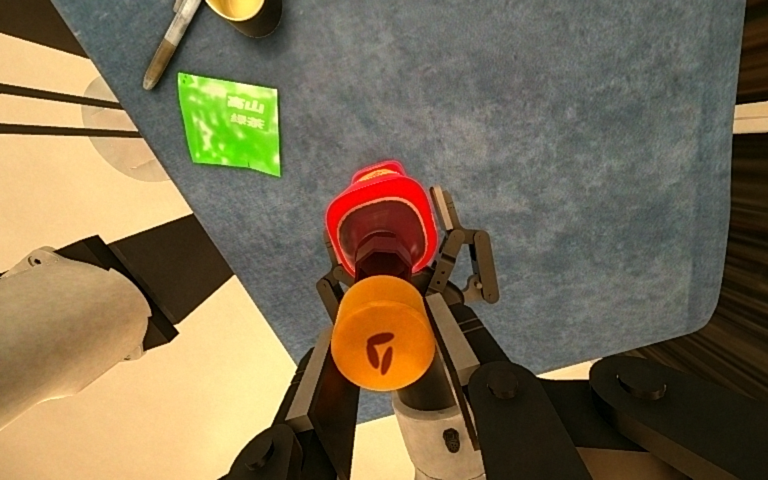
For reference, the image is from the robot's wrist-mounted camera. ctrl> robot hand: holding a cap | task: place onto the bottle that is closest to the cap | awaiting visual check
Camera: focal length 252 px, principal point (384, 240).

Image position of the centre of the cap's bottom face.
(382, 315)

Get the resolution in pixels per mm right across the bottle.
2.4

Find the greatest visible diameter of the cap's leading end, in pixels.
87 px

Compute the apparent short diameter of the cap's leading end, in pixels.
77 px

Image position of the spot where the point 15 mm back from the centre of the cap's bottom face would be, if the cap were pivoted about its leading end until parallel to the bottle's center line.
(382, 347)

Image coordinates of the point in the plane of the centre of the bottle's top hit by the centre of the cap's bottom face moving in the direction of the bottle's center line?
(382, 286)

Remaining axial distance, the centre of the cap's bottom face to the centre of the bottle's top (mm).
18.7 mm

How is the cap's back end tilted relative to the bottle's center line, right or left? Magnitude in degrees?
0°

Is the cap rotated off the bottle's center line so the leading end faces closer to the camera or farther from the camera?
Farther

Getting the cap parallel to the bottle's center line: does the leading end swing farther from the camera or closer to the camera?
Closer

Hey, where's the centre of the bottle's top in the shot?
(383, 275)

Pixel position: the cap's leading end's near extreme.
(382, 274)

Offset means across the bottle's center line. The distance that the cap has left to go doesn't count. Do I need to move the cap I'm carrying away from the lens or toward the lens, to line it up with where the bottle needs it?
I need to move it toward the lens.

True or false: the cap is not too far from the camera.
False

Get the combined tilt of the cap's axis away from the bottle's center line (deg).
5°
